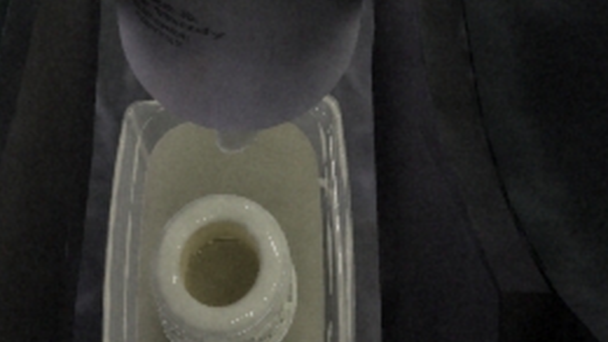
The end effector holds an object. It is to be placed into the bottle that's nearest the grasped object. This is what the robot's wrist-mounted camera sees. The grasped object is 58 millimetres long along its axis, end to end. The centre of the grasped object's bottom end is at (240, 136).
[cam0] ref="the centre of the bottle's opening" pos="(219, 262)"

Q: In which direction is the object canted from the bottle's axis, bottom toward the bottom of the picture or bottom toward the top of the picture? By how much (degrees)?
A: 2° down
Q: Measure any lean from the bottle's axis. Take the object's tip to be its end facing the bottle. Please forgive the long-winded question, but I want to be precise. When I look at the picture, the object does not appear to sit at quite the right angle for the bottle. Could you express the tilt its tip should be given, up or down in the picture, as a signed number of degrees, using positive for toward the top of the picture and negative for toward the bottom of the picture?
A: +2°
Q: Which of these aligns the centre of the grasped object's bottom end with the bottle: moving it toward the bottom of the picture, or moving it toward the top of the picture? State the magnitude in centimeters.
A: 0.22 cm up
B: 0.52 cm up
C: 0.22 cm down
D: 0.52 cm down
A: D
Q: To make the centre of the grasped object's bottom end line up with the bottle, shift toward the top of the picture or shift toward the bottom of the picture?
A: Down
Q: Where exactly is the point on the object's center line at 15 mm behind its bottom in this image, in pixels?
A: (240, 73)
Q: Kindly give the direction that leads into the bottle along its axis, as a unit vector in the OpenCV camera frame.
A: [-0.03, 0.42, 0.91]
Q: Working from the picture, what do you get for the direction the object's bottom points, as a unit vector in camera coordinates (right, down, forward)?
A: [-0.04, 0.45, 0.89]
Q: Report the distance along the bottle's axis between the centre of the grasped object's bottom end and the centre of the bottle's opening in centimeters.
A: Unclear when looking along the axis: about 0.50 to 2.60 cm. A side view would settle it.
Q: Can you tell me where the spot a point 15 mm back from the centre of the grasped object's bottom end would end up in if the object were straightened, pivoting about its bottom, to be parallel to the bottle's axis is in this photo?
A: (236, 80)
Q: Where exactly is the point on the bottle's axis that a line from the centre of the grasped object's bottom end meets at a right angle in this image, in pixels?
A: (213, 206)
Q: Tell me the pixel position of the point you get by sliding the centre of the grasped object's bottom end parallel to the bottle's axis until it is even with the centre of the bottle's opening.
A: (245, 198)
